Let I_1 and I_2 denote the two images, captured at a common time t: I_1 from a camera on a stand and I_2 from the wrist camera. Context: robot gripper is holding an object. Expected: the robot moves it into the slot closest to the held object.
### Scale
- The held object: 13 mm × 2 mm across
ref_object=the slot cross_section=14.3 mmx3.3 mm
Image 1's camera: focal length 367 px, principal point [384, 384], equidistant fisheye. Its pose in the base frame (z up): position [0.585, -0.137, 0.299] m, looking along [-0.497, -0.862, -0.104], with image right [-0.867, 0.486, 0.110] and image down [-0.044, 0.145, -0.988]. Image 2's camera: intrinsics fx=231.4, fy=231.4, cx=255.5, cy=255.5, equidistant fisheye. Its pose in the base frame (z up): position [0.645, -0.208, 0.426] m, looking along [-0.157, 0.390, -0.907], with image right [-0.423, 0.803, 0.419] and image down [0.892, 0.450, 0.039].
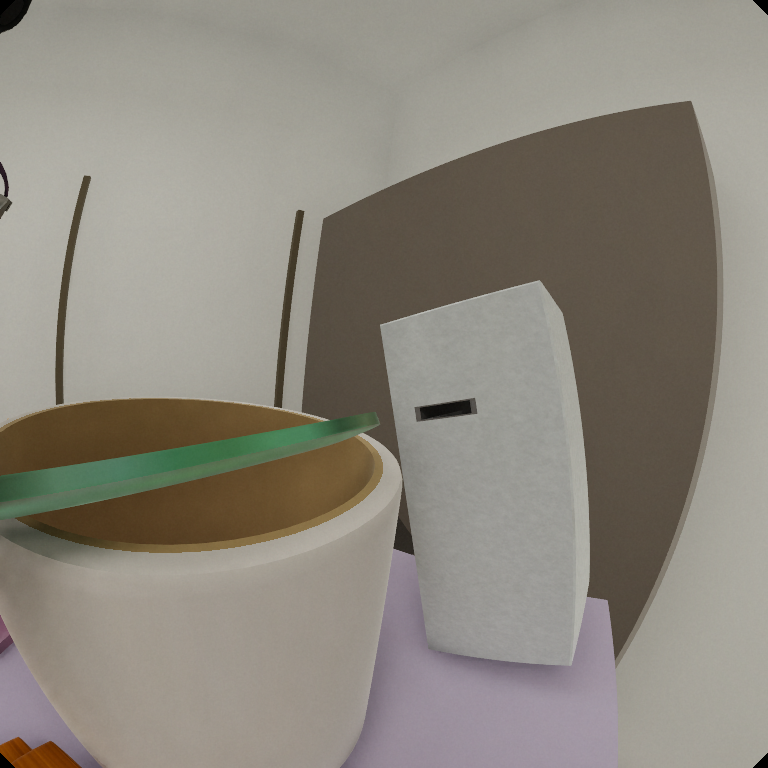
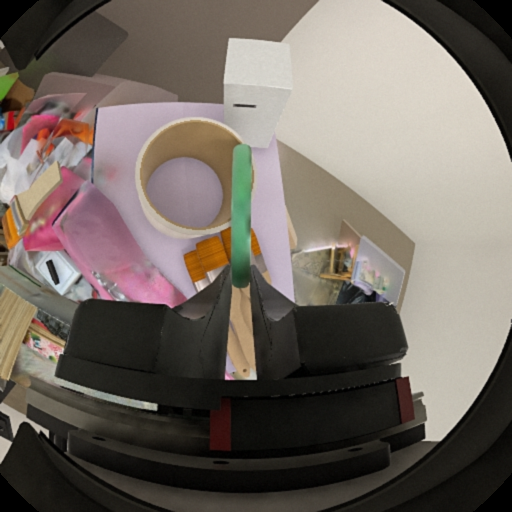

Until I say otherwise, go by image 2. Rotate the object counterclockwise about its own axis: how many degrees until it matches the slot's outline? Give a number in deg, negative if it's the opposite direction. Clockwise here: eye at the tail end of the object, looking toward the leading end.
-14

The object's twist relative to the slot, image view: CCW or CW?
CCW

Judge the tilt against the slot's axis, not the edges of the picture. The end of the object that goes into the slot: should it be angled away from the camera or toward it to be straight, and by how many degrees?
Away from the camera, 2°

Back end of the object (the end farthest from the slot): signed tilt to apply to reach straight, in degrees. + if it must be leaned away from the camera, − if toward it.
-2°

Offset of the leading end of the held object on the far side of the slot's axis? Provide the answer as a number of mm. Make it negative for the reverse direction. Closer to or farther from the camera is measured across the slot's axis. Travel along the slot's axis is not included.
-0.1

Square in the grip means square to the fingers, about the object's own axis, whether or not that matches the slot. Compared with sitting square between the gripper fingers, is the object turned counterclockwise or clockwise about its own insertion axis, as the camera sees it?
Counterclockwise

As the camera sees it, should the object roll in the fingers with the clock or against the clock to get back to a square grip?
with the clock

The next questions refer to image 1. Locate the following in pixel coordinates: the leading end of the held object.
[362, 426]

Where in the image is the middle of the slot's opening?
[444, 410]

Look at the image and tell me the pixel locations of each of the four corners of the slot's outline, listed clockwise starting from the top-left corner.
[419, 407], [469, 400], [471, 413], [421, 419]

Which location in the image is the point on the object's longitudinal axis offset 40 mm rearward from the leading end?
[135, 477]

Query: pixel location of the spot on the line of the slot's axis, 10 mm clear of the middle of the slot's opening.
[427, 414]

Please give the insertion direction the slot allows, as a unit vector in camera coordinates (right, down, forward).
[0.56, -0.03, 0.83]

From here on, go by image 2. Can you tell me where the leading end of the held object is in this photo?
[242, 144]

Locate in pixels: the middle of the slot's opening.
[244, 105]

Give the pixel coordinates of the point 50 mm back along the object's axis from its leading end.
[241, 214]

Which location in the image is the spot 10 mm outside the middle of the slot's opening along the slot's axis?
[244, 116]

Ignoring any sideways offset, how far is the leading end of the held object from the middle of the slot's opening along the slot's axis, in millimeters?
34.3 mm

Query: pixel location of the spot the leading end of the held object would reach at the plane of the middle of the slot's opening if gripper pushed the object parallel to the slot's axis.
[244, 105]

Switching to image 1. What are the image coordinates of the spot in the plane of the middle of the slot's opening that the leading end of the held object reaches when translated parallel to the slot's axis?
[443, 410]

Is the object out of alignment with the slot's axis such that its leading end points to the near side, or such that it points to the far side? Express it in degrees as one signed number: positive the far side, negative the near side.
0
